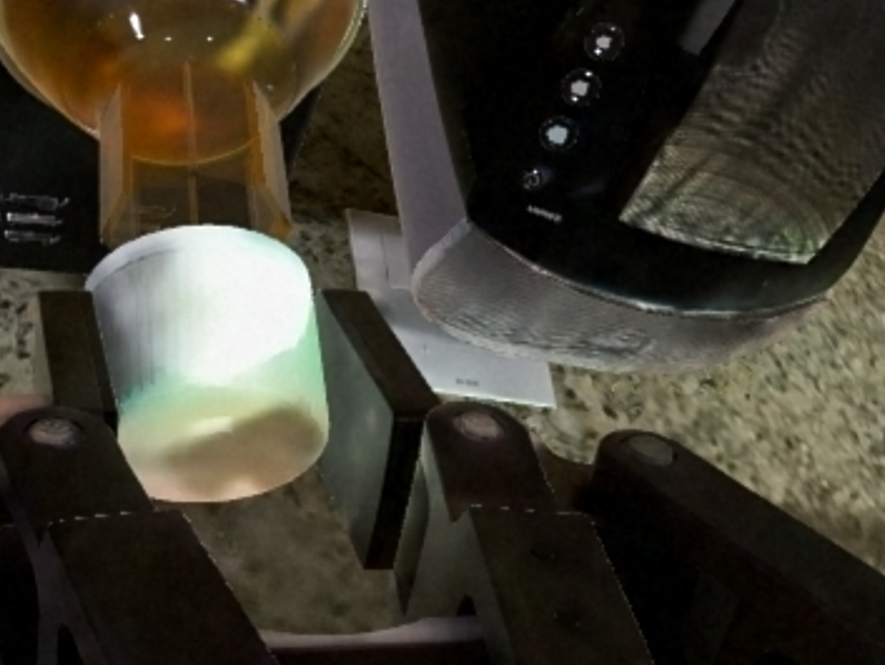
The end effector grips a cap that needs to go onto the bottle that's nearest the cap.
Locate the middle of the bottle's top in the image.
x=196, y=232
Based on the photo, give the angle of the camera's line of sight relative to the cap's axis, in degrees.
53
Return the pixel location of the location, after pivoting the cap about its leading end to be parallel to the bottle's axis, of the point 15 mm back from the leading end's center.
x=202, y=386
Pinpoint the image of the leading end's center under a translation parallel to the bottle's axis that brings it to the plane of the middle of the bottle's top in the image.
x=193, y=252
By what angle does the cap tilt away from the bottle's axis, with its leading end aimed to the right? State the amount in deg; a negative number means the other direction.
0
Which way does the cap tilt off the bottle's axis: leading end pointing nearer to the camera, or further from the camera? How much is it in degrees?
1° nearer
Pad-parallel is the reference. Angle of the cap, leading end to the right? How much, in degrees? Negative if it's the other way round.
3
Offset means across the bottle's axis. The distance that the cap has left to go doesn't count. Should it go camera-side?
Yes.
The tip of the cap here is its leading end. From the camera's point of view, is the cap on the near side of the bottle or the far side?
The far side.
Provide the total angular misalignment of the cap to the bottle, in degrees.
1
